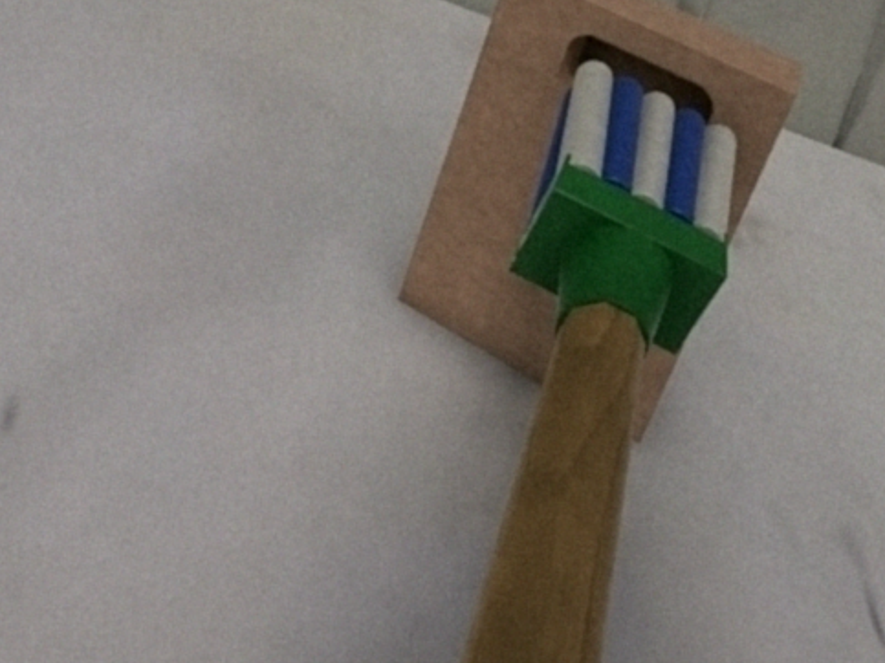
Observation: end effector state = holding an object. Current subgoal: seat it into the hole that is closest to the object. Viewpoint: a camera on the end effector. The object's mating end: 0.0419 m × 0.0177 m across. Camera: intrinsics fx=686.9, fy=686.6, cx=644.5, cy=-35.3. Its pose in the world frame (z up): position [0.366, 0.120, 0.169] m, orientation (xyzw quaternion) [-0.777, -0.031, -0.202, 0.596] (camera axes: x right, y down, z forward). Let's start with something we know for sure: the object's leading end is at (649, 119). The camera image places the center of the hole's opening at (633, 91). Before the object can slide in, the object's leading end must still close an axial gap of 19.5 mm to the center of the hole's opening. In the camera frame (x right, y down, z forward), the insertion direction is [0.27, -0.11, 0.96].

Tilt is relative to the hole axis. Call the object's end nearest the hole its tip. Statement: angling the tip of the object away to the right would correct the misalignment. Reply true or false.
true
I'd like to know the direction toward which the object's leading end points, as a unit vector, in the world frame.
[0.29, 0.95, 0.08]
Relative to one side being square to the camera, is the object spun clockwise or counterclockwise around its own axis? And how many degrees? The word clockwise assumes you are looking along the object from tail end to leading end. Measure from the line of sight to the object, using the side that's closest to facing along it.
clockwise, 16°
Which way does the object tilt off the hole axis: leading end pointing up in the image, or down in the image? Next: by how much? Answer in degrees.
up, 9°
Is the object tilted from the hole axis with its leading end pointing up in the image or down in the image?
up
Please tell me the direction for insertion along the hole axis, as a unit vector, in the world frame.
[0.48, 0.88, 0.00]
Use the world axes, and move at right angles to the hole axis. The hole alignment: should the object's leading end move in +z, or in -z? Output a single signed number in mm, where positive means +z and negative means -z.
-3.3
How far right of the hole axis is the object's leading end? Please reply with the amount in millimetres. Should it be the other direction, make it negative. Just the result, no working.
+9.9
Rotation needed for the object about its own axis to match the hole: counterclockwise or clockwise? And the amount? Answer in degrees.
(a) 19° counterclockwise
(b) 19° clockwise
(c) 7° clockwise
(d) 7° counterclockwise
d
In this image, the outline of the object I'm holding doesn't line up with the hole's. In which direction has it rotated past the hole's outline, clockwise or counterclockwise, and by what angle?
Clockwise, 7°.
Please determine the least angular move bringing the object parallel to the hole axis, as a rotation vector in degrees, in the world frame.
[-4, 2, -12]
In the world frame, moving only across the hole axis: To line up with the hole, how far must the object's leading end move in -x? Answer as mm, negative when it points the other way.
+8.2
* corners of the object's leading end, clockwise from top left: (586, 53), (742, 133), (711, 183), (558, 105)
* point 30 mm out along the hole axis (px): (596, 129)
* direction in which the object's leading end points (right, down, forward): [0.11, -0.27, 0.96]
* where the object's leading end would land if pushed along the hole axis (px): (668, 95)
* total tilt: 13°
